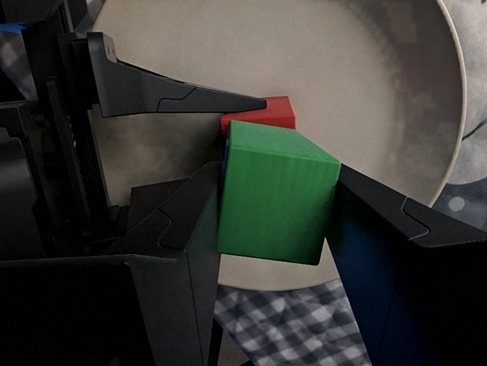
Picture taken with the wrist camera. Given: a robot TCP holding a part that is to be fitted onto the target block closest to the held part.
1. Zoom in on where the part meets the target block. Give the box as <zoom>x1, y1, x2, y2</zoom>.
<zoom>150, 90, 360, 300</zoom>
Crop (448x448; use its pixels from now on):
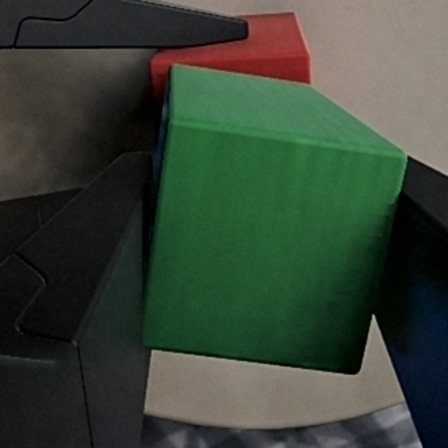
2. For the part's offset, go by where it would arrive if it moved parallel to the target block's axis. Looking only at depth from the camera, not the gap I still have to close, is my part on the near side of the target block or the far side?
It's on the far side.
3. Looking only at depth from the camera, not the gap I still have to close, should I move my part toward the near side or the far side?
Toward the near side.
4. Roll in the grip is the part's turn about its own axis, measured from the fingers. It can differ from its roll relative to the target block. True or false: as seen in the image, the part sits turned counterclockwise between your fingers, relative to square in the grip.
False
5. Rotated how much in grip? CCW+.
-11°
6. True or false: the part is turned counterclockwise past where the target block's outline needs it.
False
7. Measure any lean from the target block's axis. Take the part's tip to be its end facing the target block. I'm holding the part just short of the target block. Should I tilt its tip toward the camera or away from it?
Toward the camera.
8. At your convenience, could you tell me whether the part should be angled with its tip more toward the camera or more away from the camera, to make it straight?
Toward
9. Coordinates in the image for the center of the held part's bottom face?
(228, 144)
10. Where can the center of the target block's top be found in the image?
(232, 136)
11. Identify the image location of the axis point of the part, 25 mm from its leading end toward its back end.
(238, 172)
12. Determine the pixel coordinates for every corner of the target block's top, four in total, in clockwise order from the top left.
(146, 61), (310, 51), (314, 207), (160, 213)
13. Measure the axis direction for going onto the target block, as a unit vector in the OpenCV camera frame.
[0.08, -0.36, 0.93]
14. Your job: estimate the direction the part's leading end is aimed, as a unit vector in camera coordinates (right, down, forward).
[-0.03, -0.25, 0.97]
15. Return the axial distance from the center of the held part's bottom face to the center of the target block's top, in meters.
0.004
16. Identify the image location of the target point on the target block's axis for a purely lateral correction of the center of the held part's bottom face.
(231, 141)
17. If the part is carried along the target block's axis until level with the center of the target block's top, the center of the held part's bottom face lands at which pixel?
(229, 138)
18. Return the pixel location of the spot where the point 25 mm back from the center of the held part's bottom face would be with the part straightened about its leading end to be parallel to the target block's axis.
(222, 187)
